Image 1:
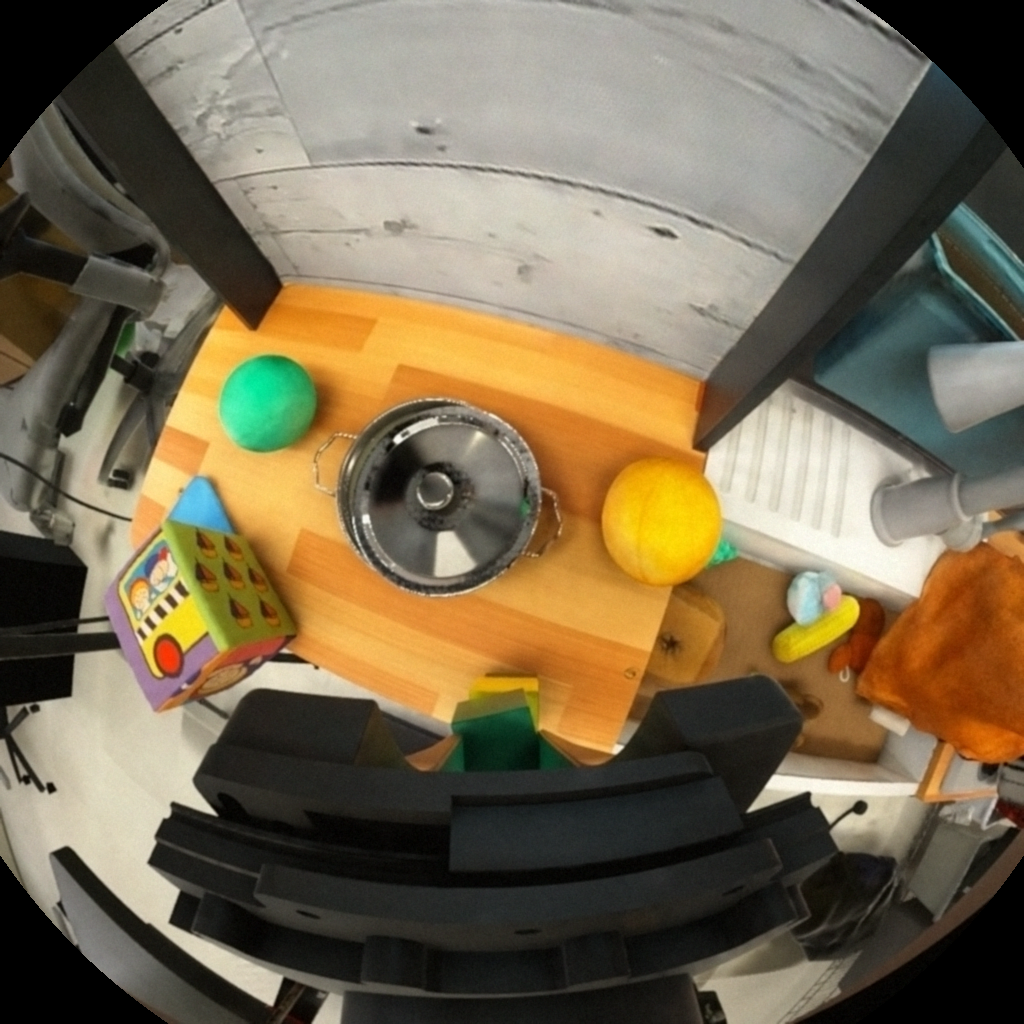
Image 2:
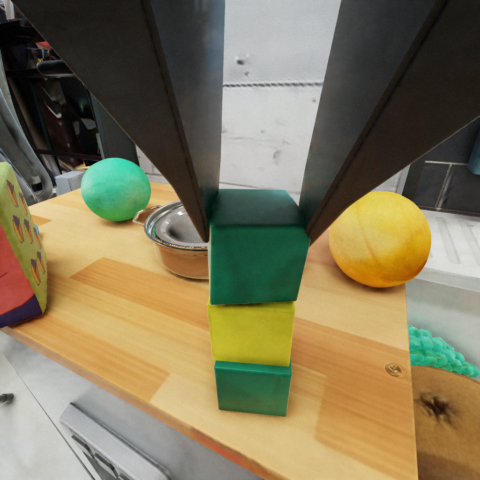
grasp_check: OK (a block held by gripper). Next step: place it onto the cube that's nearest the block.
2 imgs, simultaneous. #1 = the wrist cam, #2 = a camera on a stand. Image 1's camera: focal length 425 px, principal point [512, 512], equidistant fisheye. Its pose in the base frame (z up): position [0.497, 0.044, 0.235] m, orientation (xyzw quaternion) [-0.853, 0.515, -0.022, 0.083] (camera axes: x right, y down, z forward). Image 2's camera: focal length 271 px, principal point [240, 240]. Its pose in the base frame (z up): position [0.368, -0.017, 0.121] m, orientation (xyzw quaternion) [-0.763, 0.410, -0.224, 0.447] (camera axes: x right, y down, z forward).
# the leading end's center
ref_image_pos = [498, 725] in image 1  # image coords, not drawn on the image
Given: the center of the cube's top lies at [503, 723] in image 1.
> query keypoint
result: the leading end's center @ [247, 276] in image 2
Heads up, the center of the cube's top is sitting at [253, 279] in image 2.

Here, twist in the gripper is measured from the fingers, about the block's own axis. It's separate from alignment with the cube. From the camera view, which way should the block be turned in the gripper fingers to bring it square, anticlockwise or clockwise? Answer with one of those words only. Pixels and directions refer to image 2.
clockwise
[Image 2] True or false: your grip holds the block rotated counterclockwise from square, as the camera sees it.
True
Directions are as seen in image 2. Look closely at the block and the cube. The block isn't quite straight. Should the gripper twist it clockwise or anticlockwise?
clockwise
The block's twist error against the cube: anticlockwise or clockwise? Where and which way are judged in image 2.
The twist error is anticlockwise.
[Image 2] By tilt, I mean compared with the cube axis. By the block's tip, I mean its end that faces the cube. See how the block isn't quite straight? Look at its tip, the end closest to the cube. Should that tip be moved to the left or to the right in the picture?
Right
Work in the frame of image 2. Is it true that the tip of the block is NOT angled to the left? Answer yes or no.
no
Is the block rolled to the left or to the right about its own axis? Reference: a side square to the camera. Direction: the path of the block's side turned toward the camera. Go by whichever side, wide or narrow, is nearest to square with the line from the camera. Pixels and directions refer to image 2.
right
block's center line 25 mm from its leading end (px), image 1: [499, 747]
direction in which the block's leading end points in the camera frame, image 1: [-0.04, 0.17, 0.99]
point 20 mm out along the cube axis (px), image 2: [253, 233]
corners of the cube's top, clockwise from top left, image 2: [220, 256], [291, 259], [295, 310], [205, 305]
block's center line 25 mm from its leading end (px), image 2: [253, 215]
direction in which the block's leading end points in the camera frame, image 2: [-0.06, 0.86, 0.51]
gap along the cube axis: 1.7 mm
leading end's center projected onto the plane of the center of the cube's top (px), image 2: [247, 280]
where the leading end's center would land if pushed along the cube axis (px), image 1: [498, 724]
